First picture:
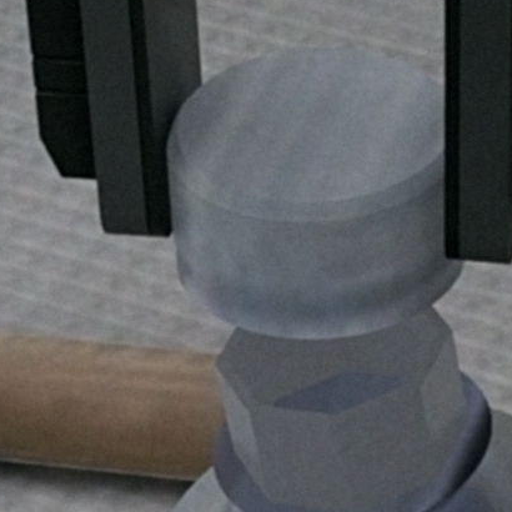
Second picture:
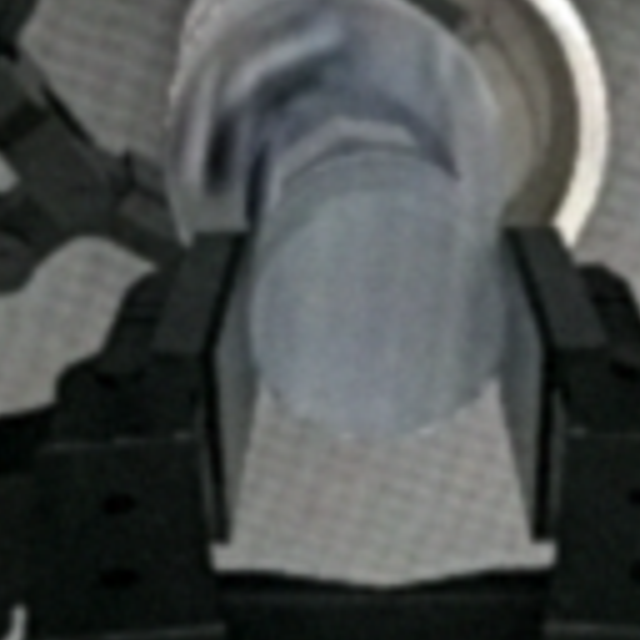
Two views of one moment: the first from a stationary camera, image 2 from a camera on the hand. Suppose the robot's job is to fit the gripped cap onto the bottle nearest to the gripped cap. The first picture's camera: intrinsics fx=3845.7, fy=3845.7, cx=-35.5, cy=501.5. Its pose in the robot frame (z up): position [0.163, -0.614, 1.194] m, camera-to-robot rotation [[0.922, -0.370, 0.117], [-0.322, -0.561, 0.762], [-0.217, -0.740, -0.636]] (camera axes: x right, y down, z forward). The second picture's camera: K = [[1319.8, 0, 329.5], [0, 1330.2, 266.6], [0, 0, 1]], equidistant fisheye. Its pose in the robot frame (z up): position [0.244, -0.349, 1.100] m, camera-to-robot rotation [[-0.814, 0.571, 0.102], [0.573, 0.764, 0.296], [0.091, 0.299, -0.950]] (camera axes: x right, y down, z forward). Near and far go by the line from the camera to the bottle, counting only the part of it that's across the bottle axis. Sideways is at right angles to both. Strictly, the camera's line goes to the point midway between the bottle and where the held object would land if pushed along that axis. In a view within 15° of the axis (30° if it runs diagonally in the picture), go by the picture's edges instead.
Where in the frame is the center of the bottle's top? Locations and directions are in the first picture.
(332, 346)
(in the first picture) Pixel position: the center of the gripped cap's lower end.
(320, 251)
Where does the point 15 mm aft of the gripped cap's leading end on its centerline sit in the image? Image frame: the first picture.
(315, 135)
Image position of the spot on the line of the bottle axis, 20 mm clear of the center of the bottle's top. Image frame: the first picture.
(303, 201)
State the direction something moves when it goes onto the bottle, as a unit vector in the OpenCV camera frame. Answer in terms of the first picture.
[0.22, 0.74, 0.64]
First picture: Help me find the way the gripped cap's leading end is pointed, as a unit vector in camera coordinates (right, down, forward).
[0.10, 0.77, 0.63]
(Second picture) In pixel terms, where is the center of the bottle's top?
(365, 229)
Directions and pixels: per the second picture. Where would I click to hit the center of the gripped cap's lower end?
(375, 273)
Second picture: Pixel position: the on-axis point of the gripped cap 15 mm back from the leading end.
(377, 320)
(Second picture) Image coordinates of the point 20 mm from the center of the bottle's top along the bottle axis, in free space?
(384, 275)
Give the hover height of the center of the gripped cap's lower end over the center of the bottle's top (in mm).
11 mm
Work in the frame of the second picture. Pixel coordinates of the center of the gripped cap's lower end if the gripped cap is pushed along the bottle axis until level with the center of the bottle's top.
(365, 247)
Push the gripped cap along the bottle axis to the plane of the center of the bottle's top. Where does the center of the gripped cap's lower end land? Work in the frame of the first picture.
(336, 331)
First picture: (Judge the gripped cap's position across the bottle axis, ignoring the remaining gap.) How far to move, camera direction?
2 mm toward the camera.
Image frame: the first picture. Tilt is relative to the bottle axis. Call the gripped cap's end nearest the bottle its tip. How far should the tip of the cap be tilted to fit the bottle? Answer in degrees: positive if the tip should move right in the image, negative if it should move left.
+7.1°
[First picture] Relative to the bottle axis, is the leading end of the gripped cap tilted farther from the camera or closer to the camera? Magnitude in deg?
closer, 1.3°
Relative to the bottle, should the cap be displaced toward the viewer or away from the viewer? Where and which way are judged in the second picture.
Toward the viewer
